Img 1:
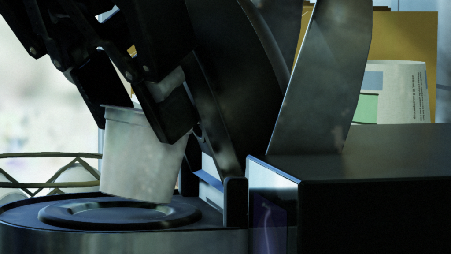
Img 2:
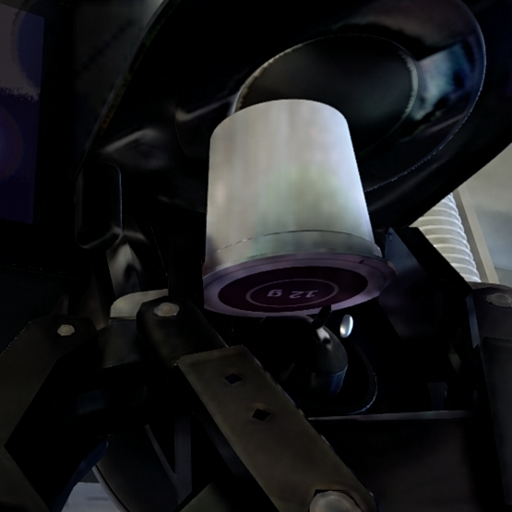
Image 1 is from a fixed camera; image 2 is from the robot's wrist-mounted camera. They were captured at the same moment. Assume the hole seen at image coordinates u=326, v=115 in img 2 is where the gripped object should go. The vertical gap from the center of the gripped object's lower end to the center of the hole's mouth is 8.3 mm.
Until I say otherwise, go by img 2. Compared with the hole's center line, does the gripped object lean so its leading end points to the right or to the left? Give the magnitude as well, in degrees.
Right, 5°
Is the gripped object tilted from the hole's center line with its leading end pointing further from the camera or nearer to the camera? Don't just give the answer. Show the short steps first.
If it were straight, the gripped object would be seen about 49° from end-on
It's seen about 60° from end-on
Its tail end leans 60 - 49 = 11° further from the camera, so its leading end points nearer to the camera
=> Nearer
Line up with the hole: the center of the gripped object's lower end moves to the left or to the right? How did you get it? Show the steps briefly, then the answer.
Leading end at (277, 136), hole at (326, 115)
Gap along the axis ≈ 8.3 mm
Pushed straight in, it lands at (273, 114)
Its miss has a component of 51.3 px to the left
Scale that way ≈ 3.69 px/mm
Offset = 51.3 / 3.69 = 13.9 mm
=> Right
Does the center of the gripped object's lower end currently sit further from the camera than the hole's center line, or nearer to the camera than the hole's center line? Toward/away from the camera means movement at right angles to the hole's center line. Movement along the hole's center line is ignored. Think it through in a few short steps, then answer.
Img 2: leading end at (277, 136), hole at (326, 115)
Img 1: leading end at (134, 198), hole at (120, 209)
Let g be the gap along the axis, d the offset away from img 2's camera, and s the offset to the right in img 2
s ≈ -13.9 mm
In img 2 it looks 1.7 mm out along the axis: 0.74 g + 0.67 d + 0.03 s = 1.7
In img 1 it looks 5.8 mm out along the axis: 0.98 g + 0.14 d + 0.11 s = 5.8
Solving: g = 8.3 mm, d = -6.1 mm
=> Nearer
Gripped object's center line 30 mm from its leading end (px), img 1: (145, 139)
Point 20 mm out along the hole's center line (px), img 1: (120, 171)
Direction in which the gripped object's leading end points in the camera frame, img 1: [-0.18, 0.98, 0.01]
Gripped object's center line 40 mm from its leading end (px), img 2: (290, 275)
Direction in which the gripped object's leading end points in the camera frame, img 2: [-0.04, -0.95, 0.30]
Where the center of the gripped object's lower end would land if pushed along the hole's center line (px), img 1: (134, 214)
